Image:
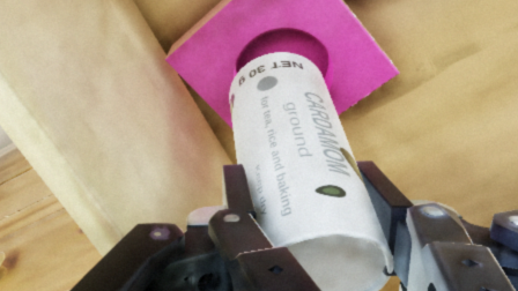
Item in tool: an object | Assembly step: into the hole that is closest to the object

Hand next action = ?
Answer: Tilt the object's rear end 5° to the left and 13° nearer to the camera, pivoting on its leading end. Move the object 3.7 mm to the right. Then guide it straight in.

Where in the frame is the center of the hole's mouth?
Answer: (282, 75)

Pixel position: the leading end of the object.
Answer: (276, 91)

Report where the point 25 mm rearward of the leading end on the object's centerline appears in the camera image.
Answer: (285, 129)

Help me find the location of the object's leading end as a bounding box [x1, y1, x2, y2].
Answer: [229, 50, 323, 127]

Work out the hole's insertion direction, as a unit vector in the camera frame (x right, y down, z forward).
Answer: [0.11, -0.46, 0.88]

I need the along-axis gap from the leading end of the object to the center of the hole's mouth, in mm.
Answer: 19.3

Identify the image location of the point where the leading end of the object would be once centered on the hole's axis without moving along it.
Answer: (285, 92)

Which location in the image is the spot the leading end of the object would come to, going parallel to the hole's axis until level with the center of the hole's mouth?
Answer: (274, 74)
